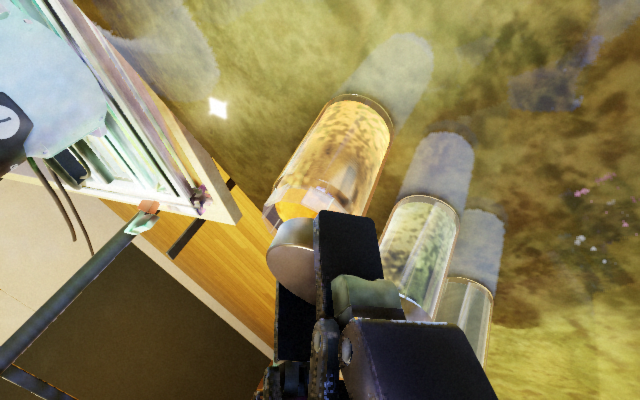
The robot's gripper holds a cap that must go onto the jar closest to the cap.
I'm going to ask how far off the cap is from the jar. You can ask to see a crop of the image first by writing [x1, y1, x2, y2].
[240, 130, 510, 400]
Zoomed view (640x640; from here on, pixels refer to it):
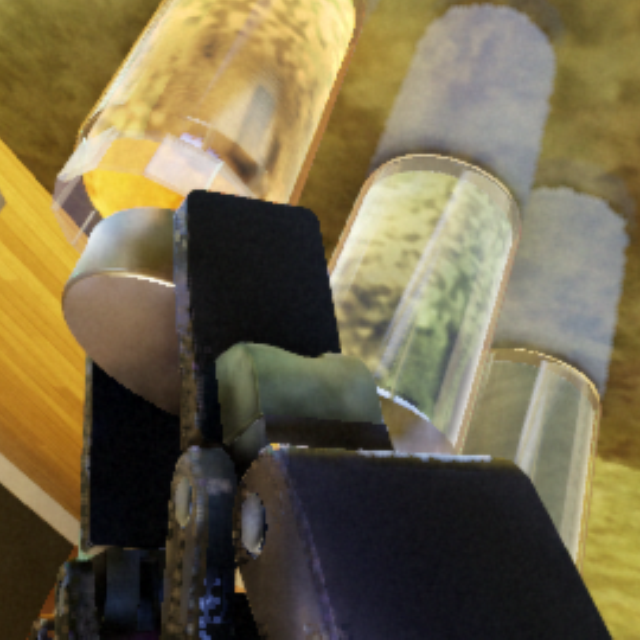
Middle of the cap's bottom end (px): x=207, y=298
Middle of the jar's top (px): x=148, y=245
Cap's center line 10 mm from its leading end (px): x=184, y=345
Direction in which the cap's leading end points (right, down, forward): [0.40, -0.69, 0.61]
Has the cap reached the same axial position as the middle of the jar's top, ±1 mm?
No
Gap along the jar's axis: 3.9 mm
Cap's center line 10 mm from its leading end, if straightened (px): x=183, y=345
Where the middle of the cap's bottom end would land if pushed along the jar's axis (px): x=216, y=281
